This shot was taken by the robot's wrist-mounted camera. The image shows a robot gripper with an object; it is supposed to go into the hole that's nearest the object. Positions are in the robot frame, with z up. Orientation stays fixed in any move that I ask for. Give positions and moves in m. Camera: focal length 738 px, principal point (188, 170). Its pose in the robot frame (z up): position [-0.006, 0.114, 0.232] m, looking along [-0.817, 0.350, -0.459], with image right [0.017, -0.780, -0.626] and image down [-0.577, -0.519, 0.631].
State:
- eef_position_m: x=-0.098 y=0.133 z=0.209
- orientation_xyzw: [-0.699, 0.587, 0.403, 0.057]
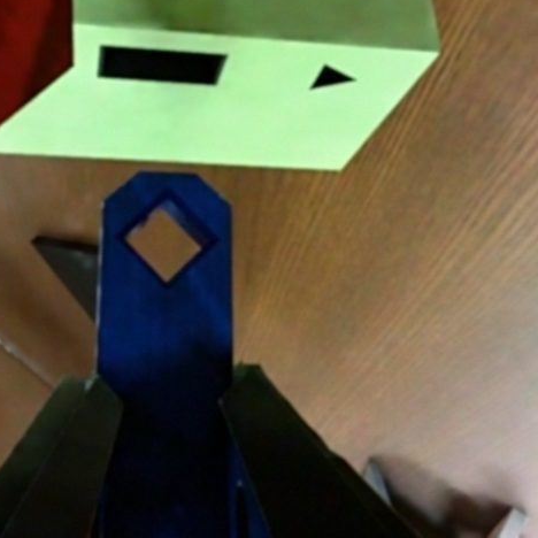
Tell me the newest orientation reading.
[-0.699, 0.587, 0.403, 0.057]
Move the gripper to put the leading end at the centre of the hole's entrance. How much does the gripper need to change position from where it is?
x=0.001 y=0.014 z=-0.016
